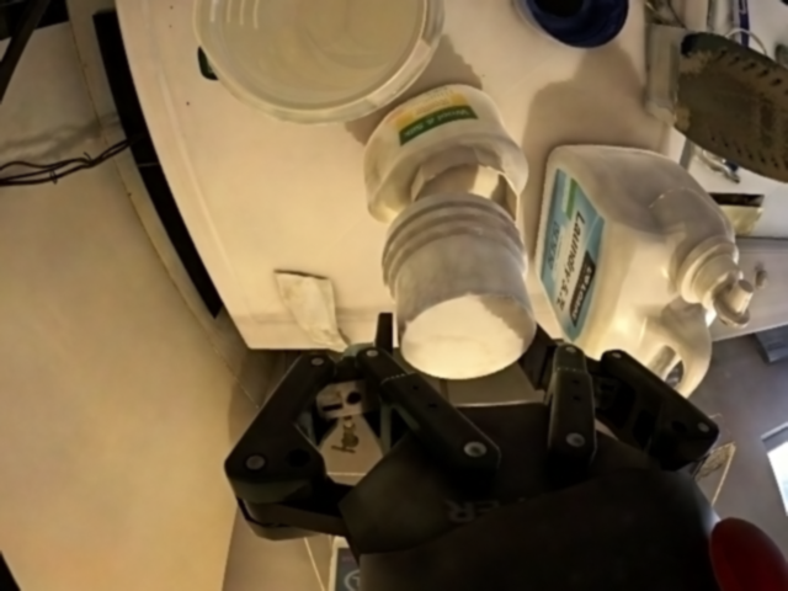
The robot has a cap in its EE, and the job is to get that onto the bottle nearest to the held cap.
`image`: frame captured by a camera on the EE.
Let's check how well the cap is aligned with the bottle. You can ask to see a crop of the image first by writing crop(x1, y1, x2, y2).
crop(330, 50, 640, 360)
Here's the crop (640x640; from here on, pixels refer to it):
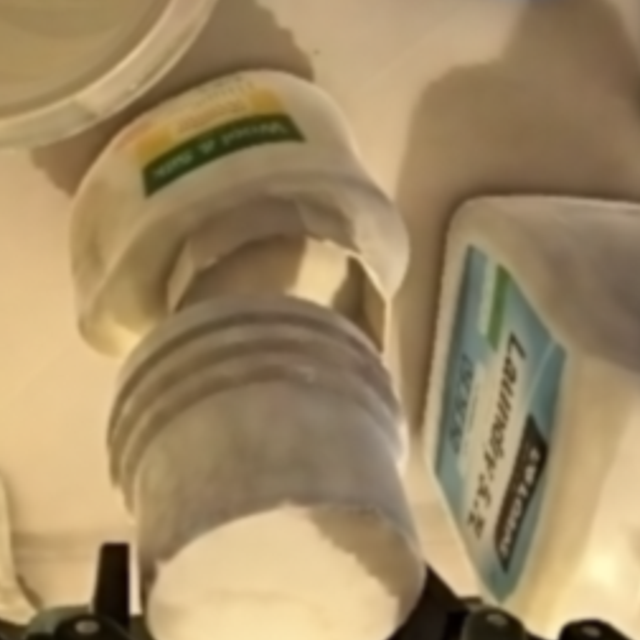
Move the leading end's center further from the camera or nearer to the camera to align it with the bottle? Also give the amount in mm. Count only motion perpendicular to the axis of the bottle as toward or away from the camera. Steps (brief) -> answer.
Leading end at (252, 415), bottle at (282, 336)
Gap along the axis ≈ 26.2 mm
Pushed straight on, it lands at (242, 361)
Its miss has a component of 14.7 px further from the camera
Scale that way ≈ 2.93 px/mm
Offset = 14.7 / 2.93 = 5.0 mm
=> nearer, 5.0 mm
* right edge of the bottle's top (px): (391, 312)
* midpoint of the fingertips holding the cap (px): (255, 573)
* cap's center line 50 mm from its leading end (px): (278, 558)
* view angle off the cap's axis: 38°
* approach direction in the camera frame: [0.02, -0.69, 0.72]
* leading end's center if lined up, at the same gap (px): (297, 388)
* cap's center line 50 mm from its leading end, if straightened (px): (277, 557)
